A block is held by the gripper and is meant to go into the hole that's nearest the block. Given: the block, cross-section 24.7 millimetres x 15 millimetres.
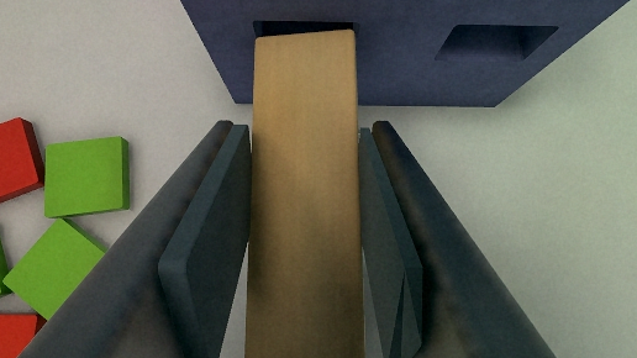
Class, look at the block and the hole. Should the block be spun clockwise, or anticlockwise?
clockwise
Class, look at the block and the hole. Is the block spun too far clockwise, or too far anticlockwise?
anticlockwise
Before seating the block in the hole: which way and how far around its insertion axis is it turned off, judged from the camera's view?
counterclockwise 9°
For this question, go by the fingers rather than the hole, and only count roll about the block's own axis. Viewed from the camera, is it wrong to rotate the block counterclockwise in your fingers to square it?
Yes
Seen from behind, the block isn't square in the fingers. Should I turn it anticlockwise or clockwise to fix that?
clockwise
